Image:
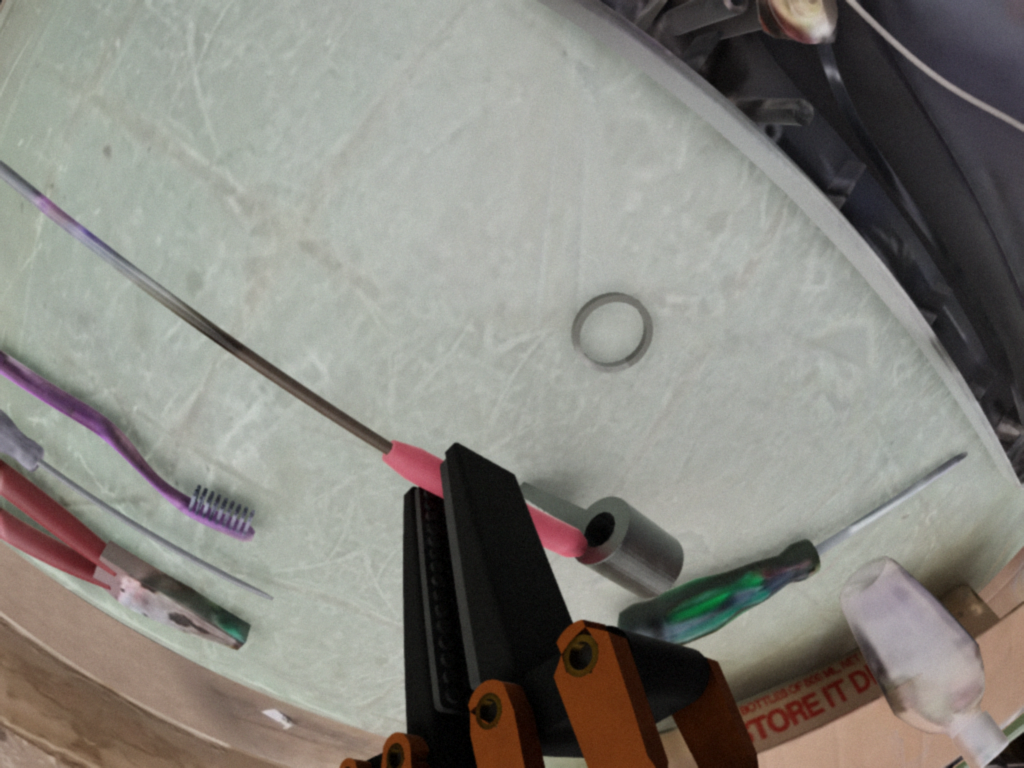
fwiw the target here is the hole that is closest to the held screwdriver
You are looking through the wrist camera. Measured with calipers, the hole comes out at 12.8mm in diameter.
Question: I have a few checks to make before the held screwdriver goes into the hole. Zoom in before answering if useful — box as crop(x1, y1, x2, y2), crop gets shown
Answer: crop(500, 490, 630, 620)
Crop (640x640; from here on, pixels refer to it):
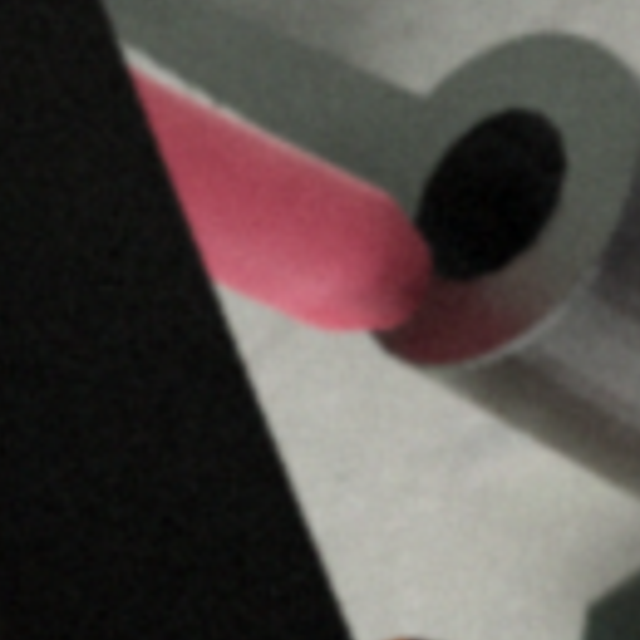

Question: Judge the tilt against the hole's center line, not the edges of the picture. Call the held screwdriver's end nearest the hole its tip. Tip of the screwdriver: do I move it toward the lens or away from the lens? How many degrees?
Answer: Toward the lens, 5°

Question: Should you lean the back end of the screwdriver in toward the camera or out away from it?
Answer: away

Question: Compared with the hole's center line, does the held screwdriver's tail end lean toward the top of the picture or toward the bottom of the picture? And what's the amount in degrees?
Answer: down, 4°

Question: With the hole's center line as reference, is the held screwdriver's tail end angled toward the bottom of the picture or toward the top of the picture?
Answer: down

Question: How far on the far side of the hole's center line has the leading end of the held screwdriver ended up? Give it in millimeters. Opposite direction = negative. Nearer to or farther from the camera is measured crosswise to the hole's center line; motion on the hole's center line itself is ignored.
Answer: 2.3
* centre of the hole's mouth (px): (489,194)
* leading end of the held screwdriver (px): (390,280)
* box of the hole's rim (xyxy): [415, 109, 565, 281]
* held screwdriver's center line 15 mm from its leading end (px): (236,202)
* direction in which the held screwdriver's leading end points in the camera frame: [0.71, 0.51, 0.48]
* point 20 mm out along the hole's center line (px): (282,55)
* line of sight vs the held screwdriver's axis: 46°
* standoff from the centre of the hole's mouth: 1.0 mm
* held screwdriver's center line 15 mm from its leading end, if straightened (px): (234,182)
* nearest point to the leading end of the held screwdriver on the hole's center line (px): (479,188)
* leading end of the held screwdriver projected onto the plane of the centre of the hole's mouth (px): (400,286)
